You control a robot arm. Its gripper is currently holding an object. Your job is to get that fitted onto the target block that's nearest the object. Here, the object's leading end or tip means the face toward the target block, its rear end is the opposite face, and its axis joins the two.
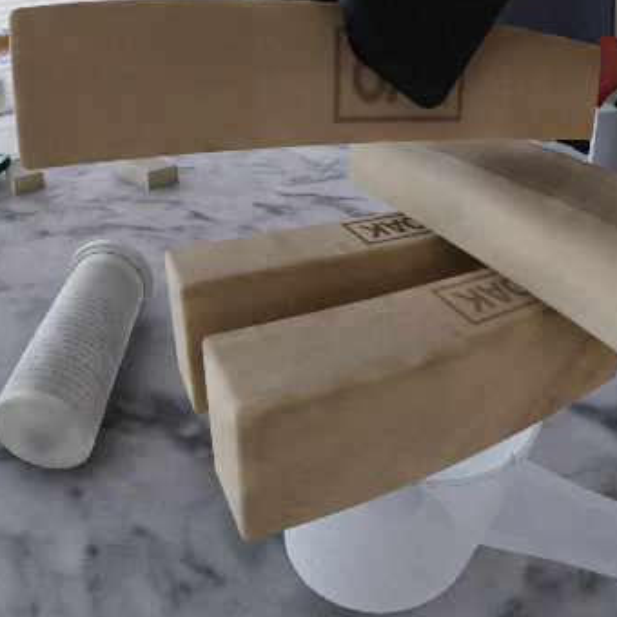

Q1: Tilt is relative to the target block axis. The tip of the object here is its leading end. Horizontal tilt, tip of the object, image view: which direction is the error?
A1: Left

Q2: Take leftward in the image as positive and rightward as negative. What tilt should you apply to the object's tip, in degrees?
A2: -2°

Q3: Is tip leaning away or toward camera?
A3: toward

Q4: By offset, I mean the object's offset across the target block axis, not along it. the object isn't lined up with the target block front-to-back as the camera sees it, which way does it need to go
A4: back, away from the camera

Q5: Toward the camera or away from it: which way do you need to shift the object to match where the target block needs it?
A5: Away

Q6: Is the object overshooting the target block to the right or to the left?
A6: right

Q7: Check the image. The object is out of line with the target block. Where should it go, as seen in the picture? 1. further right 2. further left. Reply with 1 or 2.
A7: 2

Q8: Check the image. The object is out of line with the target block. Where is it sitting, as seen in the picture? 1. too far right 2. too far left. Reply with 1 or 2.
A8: 1
